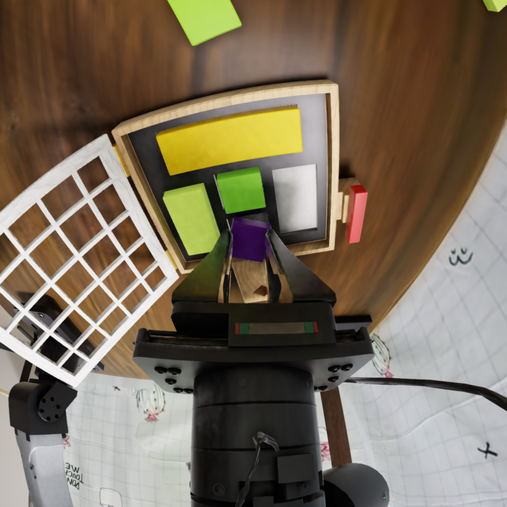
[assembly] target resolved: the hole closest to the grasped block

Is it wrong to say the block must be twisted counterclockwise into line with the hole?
No
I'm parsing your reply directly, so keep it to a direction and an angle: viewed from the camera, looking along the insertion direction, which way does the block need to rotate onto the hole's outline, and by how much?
counterclockwise 23°
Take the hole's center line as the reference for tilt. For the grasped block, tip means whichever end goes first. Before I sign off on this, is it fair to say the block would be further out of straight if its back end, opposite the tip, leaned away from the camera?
No
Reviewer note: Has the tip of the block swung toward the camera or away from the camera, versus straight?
The tip has swung 15° away from the camera.
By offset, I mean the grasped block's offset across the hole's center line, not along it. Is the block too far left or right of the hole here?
left
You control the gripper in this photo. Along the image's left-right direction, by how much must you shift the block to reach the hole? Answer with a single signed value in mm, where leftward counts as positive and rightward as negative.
-2 mm
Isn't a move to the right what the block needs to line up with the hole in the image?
Yes
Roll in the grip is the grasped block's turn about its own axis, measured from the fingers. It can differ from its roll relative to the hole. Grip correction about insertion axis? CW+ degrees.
-10°
